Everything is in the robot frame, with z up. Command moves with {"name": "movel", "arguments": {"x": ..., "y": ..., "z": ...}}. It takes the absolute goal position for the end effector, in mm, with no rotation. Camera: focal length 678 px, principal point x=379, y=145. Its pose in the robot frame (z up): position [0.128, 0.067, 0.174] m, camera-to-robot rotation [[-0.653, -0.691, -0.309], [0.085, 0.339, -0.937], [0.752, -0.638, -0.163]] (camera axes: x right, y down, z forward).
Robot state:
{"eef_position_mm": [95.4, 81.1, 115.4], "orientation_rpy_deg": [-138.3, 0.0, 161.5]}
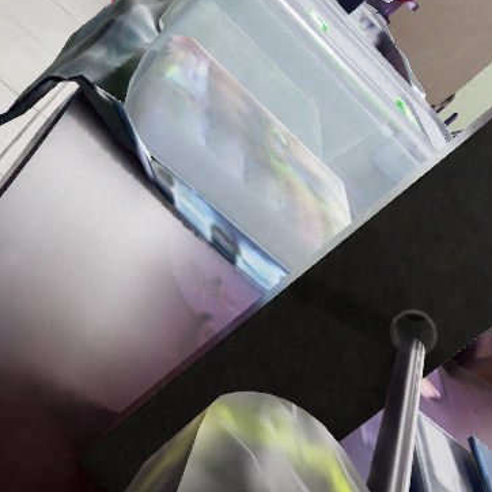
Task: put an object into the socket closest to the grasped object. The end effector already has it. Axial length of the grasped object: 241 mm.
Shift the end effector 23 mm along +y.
{"name": "movel", "arguments": {"x": 95.4, "y": 104.1, "z": 115.4}}

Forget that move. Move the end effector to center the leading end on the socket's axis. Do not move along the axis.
{"name": "movel", "arguments": {"x": 98.6, "y": 80.1, "z": 119.0}}
